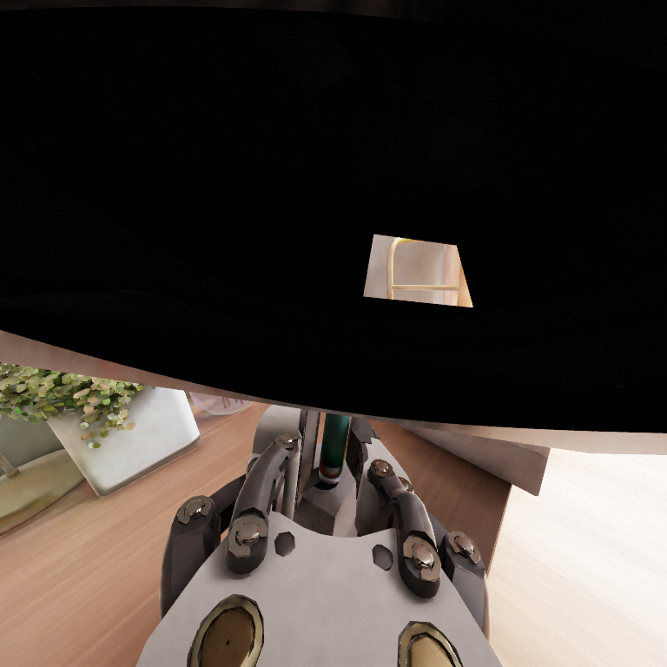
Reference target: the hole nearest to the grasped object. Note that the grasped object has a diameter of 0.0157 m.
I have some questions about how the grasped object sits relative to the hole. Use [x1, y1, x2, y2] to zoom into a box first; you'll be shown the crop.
[270, 390, 390, 510]
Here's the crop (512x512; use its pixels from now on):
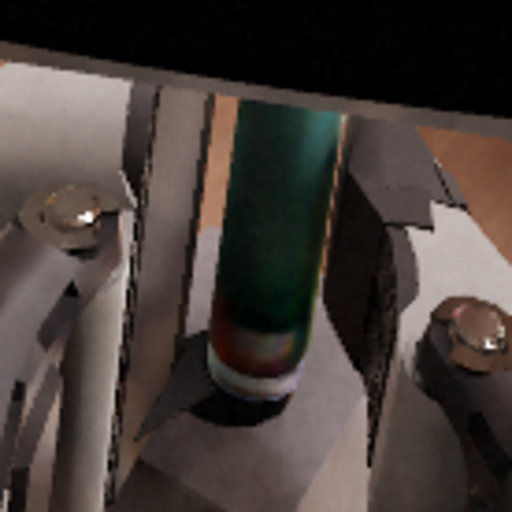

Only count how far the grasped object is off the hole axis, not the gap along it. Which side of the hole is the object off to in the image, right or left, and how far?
Right, 3.4 mm

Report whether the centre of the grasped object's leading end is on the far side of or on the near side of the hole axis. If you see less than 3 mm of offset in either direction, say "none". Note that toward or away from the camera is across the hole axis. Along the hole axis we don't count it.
none

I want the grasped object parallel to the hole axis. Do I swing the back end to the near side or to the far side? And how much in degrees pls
0°
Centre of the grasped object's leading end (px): (254, 364)
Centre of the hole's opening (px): (229, 374)
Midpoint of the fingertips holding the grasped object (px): (286, 121)
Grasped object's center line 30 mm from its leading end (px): (280, 180)
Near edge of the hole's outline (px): (221, 427)
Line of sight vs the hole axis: 51°
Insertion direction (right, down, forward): [-0.14, 0.98, 0.11]
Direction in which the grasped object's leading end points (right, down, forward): [-0.13, 0.98, 0.12]

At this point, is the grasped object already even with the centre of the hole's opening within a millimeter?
Yes
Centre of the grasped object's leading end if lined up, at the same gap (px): (230, 370)
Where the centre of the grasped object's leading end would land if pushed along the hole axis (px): (253, 369)
